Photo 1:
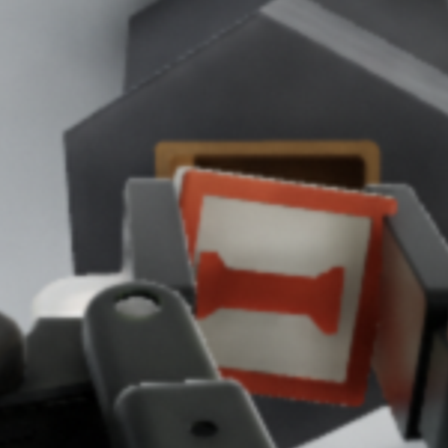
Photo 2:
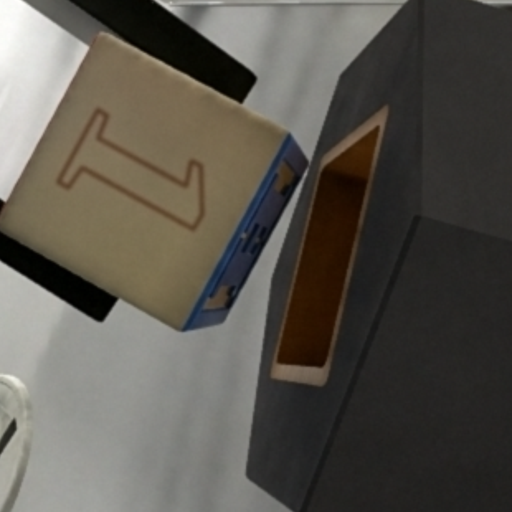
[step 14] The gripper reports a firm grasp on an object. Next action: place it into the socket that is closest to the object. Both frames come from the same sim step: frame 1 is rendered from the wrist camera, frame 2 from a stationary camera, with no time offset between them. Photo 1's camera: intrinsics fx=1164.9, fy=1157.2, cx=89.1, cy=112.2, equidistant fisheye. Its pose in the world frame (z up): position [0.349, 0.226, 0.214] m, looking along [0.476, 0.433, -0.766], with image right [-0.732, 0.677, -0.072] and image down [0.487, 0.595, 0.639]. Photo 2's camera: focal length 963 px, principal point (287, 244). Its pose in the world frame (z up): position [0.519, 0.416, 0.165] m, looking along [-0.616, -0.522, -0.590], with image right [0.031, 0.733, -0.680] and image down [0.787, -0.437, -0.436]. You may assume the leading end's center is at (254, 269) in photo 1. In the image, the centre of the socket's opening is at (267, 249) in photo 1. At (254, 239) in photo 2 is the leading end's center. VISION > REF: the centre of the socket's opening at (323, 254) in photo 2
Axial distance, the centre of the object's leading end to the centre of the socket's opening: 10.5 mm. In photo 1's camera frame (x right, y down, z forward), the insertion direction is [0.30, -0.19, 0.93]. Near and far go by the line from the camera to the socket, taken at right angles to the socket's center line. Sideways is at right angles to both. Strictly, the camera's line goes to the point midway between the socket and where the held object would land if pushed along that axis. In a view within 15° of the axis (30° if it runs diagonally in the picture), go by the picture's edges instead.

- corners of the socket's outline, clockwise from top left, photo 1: (166, 154), (365, 154), (366, 342), (176, 335)
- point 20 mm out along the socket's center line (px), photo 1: (246, 288)
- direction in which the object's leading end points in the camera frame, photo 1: [0.04, 0.06, 1.00]
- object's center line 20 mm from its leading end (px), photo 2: (137, 176)
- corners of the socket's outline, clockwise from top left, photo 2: (321, 168), (381, 120), (325, 367), (274, 365)
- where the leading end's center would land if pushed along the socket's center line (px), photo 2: (322, 257)
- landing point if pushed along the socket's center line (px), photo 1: (264, 249)
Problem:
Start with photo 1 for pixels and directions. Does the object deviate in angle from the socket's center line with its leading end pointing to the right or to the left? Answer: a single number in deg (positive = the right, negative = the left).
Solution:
-7
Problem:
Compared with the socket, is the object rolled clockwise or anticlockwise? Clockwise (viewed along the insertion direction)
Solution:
clockwise
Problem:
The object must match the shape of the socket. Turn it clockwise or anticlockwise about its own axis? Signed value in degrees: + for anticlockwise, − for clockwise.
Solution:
+10
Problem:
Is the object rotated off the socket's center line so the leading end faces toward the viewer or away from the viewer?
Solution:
away
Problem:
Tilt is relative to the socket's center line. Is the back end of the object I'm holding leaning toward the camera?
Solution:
Yes.
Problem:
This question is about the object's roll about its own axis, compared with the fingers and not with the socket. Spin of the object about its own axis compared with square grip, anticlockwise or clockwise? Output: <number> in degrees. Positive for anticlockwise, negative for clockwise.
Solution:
-7
